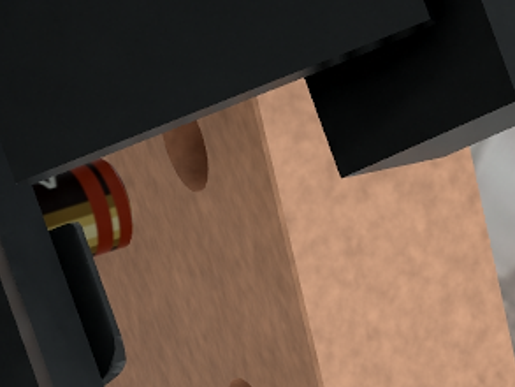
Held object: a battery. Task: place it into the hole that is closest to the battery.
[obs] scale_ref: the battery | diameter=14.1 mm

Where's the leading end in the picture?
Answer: (116, 201)

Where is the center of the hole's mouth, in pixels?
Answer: (183, 142)

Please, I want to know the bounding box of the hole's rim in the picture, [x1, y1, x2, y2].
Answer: [160, 92, 208, 192]

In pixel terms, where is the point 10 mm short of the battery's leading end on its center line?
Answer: (57, 219)

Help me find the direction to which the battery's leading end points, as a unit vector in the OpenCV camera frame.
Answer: [0.88, -0.31, 0.36]

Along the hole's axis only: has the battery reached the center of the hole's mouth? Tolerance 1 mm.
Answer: no

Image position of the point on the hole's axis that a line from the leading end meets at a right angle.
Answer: (98, 168)

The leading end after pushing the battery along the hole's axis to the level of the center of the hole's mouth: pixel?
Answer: (202, 174)

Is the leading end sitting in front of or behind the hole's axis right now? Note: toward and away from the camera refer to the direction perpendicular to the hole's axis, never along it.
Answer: in front

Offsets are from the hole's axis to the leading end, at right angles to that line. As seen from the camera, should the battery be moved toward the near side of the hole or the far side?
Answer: far

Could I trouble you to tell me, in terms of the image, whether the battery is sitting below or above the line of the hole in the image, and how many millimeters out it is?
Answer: Below, 5.5 mm

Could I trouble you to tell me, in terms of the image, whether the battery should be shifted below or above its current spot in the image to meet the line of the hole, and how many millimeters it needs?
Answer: Above, 5.5 mm
